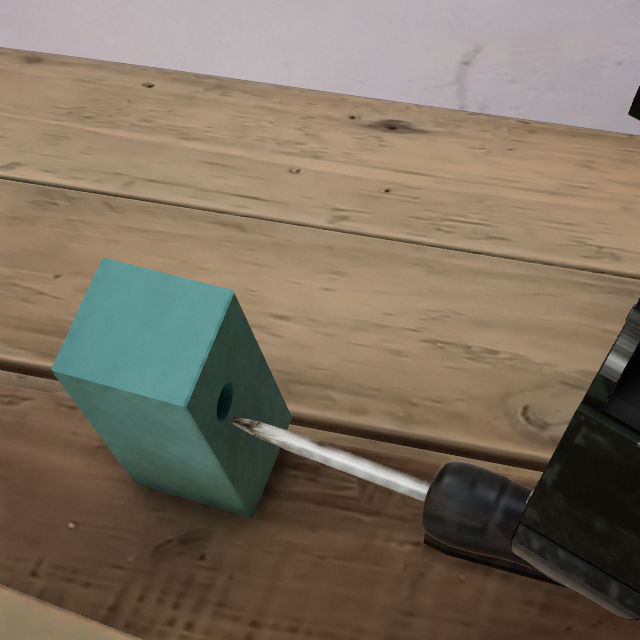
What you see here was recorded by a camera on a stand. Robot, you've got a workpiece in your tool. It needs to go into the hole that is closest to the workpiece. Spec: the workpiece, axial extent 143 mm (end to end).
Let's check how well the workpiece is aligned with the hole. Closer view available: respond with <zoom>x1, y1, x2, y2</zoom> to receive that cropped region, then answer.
<zoom>170, 330, 370, 530</zoom>
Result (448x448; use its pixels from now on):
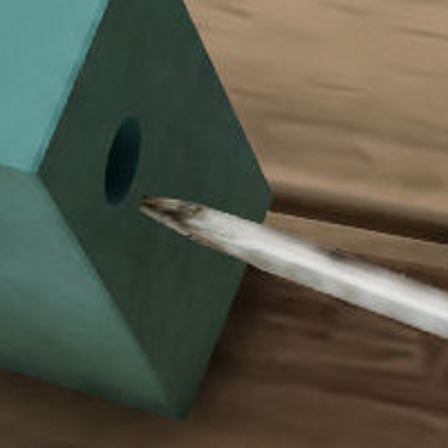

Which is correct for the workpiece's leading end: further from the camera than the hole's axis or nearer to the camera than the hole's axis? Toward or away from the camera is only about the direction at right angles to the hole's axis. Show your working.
Leading end at (141, 202), hole at (122, 161)
Gap along the axis ≈ 2.0 mm
Pushed straight in, it lands at (124, 197)
Its miss has a component of 10.9 px further from the camera
Scale that way ≈ 3.23 px/mm
Offset = 10.9 / 3.23 = 3.4 mm
So: further

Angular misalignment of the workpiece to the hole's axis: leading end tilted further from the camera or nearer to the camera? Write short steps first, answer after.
Leading end at (141, 202)
30 mm back along its center line: (393, 296)
If it were straight, that would be at (406, 275)
The difference has a component of 5.3 px nearer to the camera
At about 2.55 px/mm, that's 5.3 / 2.55 = 2.1 mm
Its tail end leans asin(2.1 / 30) = 4° that way, so its leading end points further from the camera
So: further

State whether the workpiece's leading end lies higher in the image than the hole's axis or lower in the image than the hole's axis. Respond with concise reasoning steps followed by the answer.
Leading end at (141, 202), hole at (122, 161)
Gap along the axis ≈ 2.0 mm
Pushed straight in, it lands at (124, 197)
Its miss has a component of 34.8 px toward the bottom of the picture
Scale that way ≈ 9.53 px/mm
Offset = 34.8 / 9.53 = 3.7 mm
So: lower

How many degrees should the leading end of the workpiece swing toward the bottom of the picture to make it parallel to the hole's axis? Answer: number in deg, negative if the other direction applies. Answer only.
+5

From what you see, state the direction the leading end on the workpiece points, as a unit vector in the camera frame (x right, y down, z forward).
[-0.88, -0.30, 0.37]

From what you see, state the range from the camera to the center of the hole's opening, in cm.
38.0 cm
